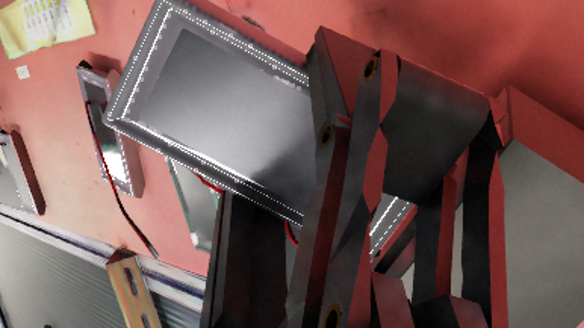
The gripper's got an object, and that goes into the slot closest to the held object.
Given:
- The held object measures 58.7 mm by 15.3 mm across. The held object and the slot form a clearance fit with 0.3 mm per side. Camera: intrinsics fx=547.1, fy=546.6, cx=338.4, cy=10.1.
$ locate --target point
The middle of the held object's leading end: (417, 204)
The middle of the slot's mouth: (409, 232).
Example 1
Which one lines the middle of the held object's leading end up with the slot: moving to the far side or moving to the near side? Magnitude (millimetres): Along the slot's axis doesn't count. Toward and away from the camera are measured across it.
Can't tell exactly from this view: somewhere between 3 mm to the near side and 8 mm to the far side. I'd look again from closer, or from another side.

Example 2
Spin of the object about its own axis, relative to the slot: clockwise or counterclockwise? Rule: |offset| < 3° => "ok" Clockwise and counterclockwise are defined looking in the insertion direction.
ok

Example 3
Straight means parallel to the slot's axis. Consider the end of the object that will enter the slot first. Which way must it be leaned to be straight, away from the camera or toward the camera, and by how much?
Toward the camera, 8°

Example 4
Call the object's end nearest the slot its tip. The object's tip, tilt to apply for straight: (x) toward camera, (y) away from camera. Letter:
x

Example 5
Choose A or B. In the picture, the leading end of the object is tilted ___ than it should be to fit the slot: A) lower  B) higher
B

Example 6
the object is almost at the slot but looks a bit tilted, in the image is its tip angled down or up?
its tip is angled up.

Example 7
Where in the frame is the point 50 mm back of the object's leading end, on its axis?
(297, 138)

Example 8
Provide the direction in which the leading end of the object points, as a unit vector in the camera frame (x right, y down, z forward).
[0.87, 0.49, 0.06]

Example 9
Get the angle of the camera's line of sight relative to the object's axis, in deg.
70°

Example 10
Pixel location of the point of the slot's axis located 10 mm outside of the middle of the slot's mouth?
(385, 216)

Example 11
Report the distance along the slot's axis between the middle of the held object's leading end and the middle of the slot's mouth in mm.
2 mm

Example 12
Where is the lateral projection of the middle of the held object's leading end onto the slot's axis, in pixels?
(403, 229)

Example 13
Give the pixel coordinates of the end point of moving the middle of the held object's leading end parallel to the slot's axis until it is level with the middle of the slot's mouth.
(422, 207)

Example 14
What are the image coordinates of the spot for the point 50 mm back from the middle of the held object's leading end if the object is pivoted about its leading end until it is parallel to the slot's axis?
(302, 128)
